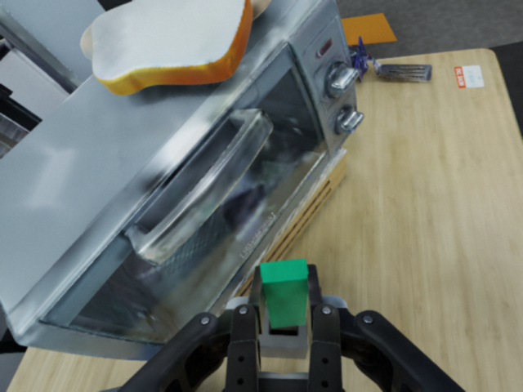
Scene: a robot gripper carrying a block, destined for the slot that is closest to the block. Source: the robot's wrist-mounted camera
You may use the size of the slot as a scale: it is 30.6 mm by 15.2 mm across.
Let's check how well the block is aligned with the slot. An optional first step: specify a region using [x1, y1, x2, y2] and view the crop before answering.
[220, 260, 350, 390]
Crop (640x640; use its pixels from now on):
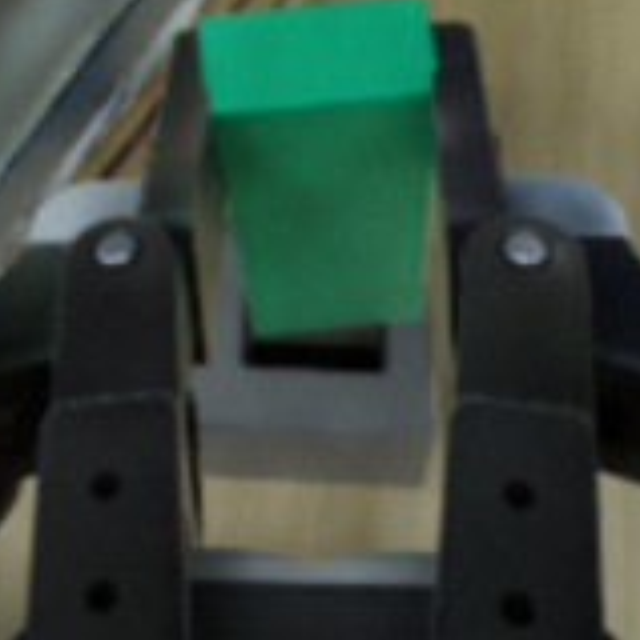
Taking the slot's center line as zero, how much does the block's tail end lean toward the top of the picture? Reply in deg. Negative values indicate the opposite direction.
0
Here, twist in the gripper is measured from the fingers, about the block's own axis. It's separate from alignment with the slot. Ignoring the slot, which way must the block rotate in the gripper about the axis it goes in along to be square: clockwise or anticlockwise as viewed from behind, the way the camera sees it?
clockwise
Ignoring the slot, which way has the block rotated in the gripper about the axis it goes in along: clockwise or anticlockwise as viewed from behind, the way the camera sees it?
anticlockwise
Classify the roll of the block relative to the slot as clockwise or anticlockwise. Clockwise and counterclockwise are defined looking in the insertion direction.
anticlockwise
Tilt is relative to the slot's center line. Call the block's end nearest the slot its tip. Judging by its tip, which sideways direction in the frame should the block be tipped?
Left
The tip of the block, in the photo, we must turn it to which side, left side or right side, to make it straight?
left
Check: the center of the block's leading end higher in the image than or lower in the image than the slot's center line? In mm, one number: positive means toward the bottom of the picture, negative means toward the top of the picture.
6.7
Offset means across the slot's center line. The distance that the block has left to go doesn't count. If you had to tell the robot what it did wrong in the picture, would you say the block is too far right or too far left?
I'd say it's too far right.
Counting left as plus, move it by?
3.2 mm
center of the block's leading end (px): (332, 287)
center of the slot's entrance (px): (313, 330)
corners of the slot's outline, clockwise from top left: (242, 289), (386, 295), (389, 373), (238, 366)
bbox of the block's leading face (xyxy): [246, 238, 423, 338]
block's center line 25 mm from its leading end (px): (329, 236)
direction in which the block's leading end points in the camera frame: [0.09, 0.67, 0.74]
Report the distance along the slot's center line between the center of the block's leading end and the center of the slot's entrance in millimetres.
Unclear from this far: probably 24 to 55 mm. A closer look would settle it.
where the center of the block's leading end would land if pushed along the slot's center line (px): (331, 365)
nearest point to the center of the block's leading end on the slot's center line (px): (312, 248)
